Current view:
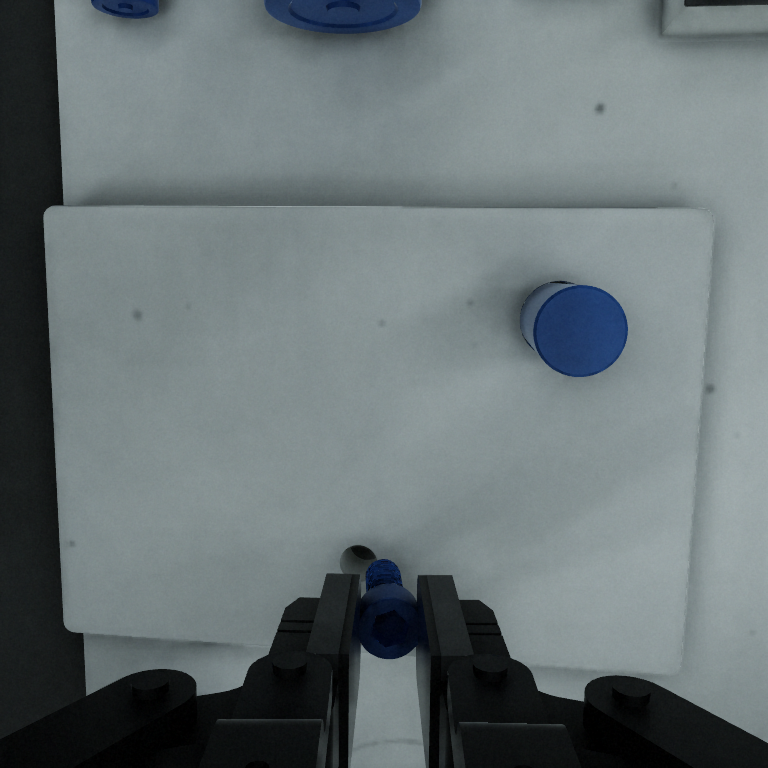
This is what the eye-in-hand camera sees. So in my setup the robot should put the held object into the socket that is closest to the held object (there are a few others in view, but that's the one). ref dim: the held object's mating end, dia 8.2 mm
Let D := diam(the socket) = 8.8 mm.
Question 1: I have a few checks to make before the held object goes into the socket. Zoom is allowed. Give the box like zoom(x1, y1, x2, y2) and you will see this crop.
zoom(310, 490, 460, 640)
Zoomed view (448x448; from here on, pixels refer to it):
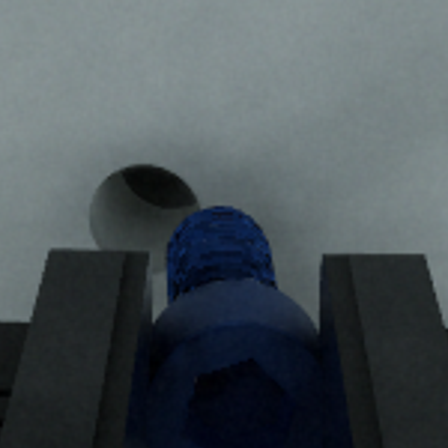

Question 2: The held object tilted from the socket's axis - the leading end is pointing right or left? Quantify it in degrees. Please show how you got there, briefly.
Leading end at (218, 256)
20 mm back along its center line: (232, 367)
If it were straight, that would be at (183, 370)
The difference has a component of 44.6 px right
At about 14.65 px/mm, that's 44.6 / 14.65 = 3.0 mm
Its tail end leans asin(3.0 / 20) = 9° that way, so its leading end points left
Answer: 9° left

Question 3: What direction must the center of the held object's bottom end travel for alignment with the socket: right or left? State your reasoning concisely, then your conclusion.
Leading end at (218, 256), socket at (145, 220)
Gap along the axis ≈ 4.7 mm
Pushed straight in, it lands at (225, 233)
Its miss has a component of 80.1 px right
Scale that way ≈ 12.62 px/mm
Offset = 80.1 / 12.62 = 6.3 mm
Answer: Left

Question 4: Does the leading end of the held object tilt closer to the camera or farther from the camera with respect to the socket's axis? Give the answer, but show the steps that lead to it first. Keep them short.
Leading end at (218, 256)
20 mm back along its center line: (232, 367)
If it were straight, that would be at (183, 370)
The difference has a component of 17.6 px closer to the camera
At about 13.65 px/mm, that's 17.6 / 13.65 = 1.3 mm
Its tail end leans asin(1.3 / 20) = 4° that way, so its leading end points farther from the camera
Answer: Farther
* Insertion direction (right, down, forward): [0.12, -0.14, 0.98]
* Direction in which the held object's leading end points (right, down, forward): [-0.05, -0.13, 0.99]
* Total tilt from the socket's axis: 10°
